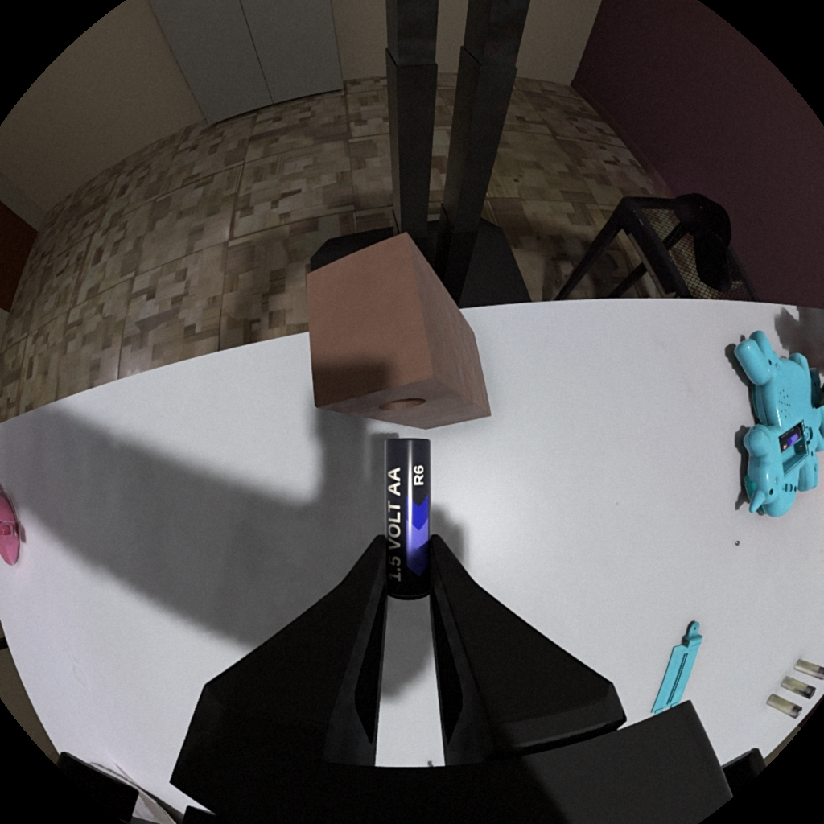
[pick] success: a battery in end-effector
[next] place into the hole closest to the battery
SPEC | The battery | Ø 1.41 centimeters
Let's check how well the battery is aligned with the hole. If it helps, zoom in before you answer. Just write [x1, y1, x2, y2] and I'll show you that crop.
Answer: [270, 360, 510, 600]
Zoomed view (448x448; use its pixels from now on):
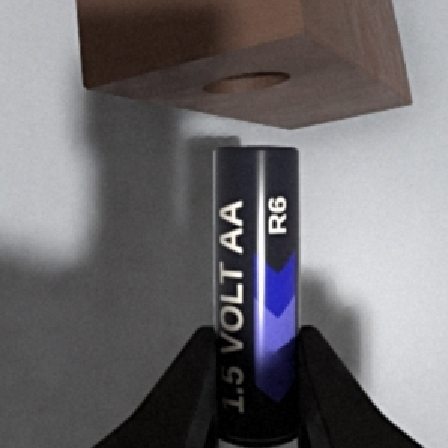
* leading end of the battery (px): (256, 147)
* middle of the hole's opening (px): (246, 83)
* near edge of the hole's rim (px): (245, 73)
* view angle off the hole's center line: 78 degrees
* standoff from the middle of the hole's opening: 11 mm
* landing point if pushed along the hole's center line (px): (246, 83)
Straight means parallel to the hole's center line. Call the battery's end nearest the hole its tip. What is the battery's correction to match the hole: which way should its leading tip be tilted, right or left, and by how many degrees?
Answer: Left, 8 degrees
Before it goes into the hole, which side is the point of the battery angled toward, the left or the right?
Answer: It's angled toward the right.
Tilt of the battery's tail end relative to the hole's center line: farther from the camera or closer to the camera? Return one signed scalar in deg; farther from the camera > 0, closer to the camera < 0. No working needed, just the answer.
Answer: 2
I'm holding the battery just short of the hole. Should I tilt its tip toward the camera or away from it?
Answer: Away from the camera.
